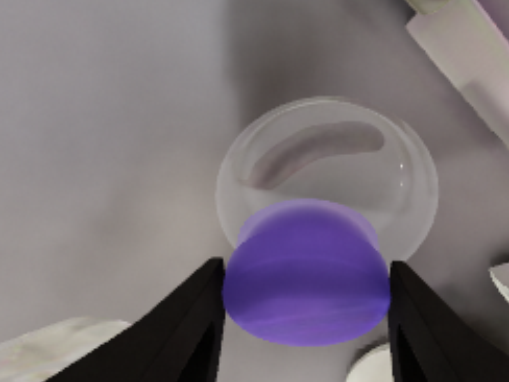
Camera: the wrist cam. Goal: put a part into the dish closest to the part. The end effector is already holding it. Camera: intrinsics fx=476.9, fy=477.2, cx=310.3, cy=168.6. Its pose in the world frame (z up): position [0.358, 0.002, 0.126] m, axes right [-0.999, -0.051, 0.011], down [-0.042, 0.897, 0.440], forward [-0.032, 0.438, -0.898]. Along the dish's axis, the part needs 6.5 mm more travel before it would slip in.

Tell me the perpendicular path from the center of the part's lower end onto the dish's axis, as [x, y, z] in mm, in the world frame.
[-4.8, -10.0, 0.0]
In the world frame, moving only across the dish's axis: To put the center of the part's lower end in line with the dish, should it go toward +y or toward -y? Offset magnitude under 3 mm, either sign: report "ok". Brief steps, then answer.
Move to the right ≈ 5.7 mm, along [-1.00, -0.09, 0.00]
Move further from the camera ≈ -9.5 mm, along [-0.09, 1.00, 0.00]
y: 5.7 × -0.09 + -9.5 × 1.0 = -10.0 mm
So: -y
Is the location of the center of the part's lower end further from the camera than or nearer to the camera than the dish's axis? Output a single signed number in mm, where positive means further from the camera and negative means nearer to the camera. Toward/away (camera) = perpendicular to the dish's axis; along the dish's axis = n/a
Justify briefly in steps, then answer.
Leading end at (307,246), dish at (327,202)
Gap along the axis ≈ 6.5 mm
Pushed straight in, it lands at (307,233)
Its miss has a component of 29.5 px further from the camera
Scale that way ≈ 3.1 px/mm
Offset = 29.5 / 3.1 = 9.5 mm
So: 9.5
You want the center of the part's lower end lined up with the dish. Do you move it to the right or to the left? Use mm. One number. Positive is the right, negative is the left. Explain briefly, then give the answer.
Leading end at (307,246), dish at (327,202)
Gap along the axis ≈ 6.5 mm
Pushed straight in, it lands at (307,233)
Its miss has a component of 20.7 px to the left
Scale that way ≈ 3.64 px/mm
Offset = 20.7 / 3.64 = 5.7 mm
So: 5.7
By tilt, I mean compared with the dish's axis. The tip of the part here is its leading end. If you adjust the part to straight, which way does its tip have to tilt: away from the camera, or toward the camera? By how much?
Away from the camera, 17 degrees
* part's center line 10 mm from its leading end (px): (306,278)
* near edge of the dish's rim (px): (323,101)
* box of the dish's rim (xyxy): [222, 103, 431, 284]
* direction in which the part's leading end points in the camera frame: [0.02, -0.68, 0.73]
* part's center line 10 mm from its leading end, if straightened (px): (307,270)
